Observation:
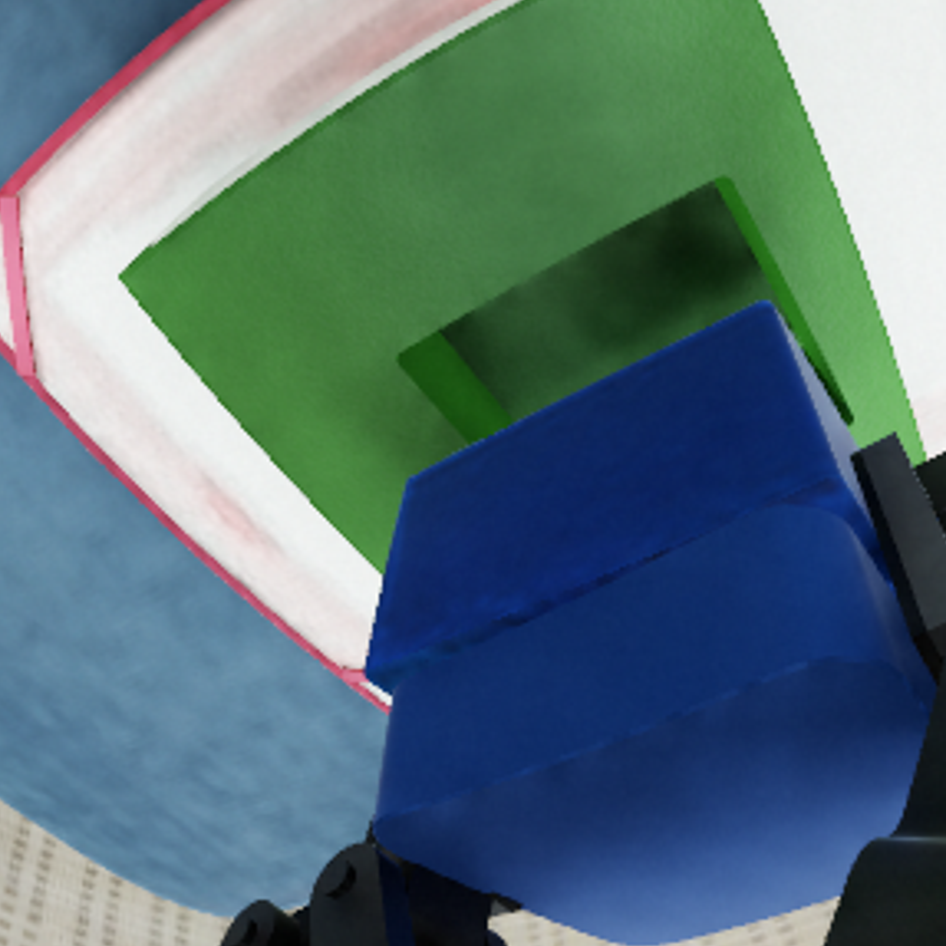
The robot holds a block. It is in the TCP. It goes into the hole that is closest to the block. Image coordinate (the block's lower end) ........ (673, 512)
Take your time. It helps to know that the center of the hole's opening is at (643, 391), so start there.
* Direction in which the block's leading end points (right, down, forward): [-0.09, -0.61, 0.79]

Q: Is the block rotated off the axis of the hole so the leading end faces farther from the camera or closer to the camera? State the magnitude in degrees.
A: Closer, 1.4 degrees

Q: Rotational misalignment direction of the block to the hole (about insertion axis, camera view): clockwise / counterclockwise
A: counterclockwise
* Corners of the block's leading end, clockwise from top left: (405, 475), (789, 283), (907, 538), (595, 665)
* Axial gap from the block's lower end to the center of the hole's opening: 2.95 cm

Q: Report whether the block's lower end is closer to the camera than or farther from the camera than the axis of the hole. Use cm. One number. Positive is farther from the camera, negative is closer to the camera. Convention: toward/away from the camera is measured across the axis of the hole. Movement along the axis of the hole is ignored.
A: 0.51

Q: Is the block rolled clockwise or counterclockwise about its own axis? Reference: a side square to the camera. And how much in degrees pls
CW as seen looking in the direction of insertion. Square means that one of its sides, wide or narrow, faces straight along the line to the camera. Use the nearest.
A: Counterclockwise, 21.9 degrees
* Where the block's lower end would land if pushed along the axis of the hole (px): (641, 415)

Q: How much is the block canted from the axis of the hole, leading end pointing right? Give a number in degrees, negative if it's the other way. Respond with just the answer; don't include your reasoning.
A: 7.6

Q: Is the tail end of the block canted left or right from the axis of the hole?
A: Left
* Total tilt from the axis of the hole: 7.7 degrees
